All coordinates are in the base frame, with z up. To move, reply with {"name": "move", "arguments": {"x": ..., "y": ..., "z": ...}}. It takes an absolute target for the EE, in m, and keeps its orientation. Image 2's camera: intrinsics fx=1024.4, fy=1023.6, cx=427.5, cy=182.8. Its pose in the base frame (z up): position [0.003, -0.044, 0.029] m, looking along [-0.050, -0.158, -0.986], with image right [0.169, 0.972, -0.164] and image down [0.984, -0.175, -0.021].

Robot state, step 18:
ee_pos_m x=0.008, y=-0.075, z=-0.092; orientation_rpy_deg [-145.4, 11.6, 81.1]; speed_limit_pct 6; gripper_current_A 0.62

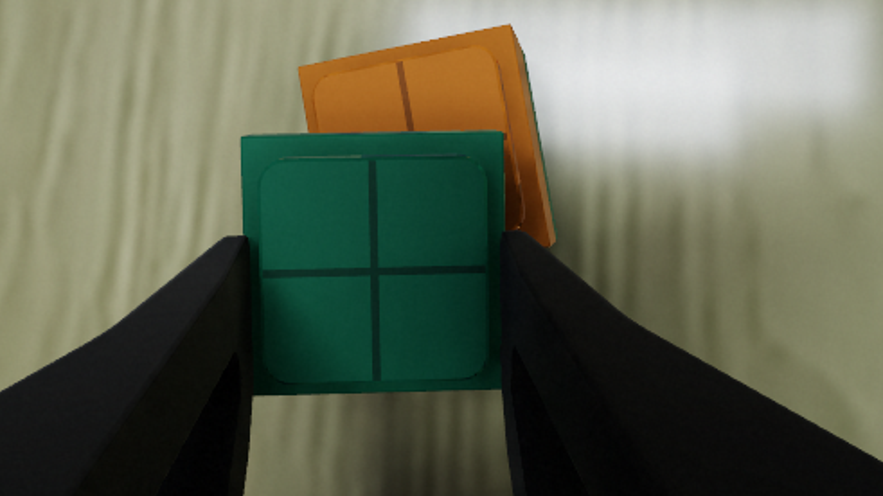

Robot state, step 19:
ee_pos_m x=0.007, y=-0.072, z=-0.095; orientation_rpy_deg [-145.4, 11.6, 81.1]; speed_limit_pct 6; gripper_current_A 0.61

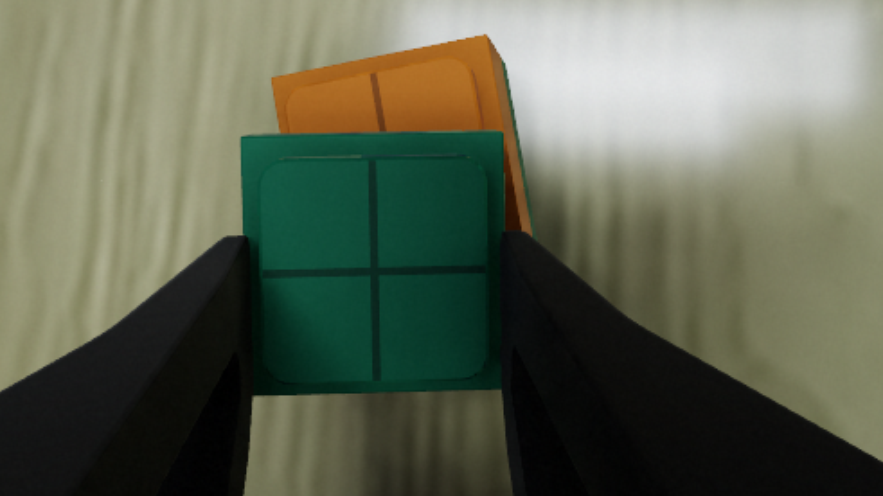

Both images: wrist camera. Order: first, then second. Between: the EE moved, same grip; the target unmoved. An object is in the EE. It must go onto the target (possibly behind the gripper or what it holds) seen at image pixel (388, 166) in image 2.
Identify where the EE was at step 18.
x=0.008, y=-0.075, z=-0.092

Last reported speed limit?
6%
